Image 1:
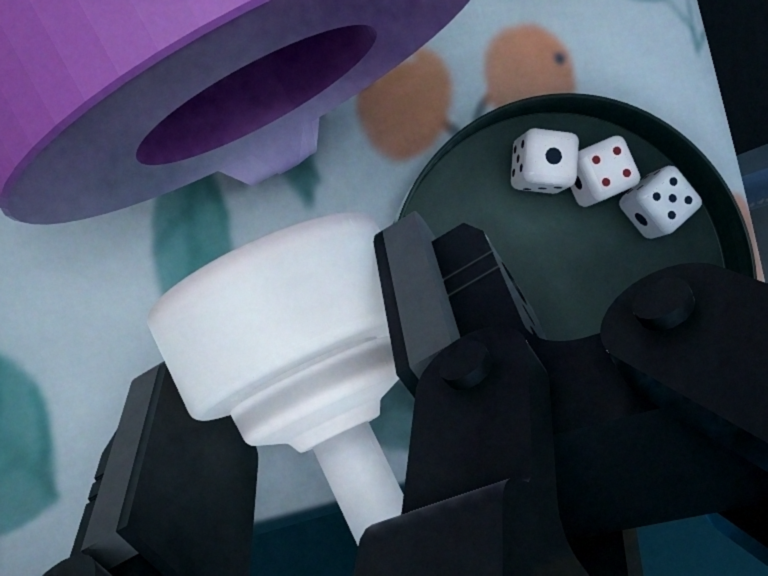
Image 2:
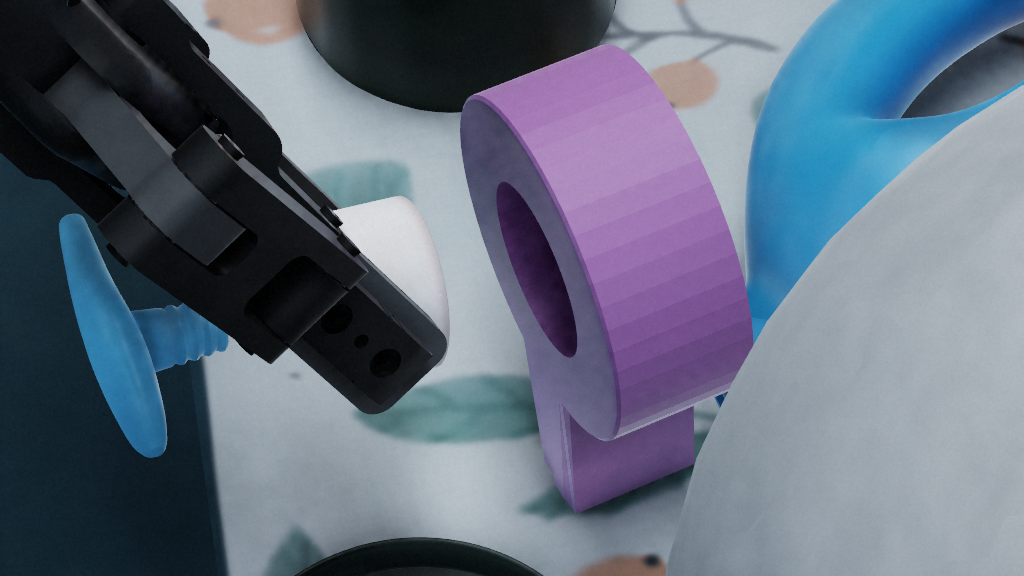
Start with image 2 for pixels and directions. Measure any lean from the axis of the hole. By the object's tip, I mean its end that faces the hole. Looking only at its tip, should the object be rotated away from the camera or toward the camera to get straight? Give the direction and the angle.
Toward the camera, 6.7°
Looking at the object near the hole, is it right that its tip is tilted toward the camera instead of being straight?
No
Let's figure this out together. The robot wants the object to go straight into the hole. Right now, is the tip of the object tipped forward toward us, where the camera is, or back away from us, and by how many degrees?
Back away from us, 6.7 degrees.
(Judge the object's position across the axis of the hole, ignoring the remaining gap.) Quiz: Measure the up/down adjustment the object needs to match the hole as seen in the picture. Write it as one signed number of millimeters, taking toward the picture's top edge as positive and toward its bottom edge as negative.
-6.6 mm
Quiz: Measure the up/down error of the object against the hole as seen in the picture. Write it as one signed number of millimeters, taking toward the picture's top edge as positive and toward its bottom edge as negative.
+6.6 mm
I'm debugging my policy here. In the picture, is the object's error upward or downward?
Upward
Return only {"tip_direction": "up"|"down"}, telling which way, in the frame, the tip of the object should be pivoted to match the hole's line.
{"tip_direction": "up"}
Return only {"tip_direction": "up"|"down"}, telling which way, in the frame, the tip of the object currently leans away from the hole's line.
{"tip_direction": "down"}
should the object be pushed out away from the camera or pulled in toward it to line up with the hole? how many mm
pulled in toward the camera, 9.8 mm
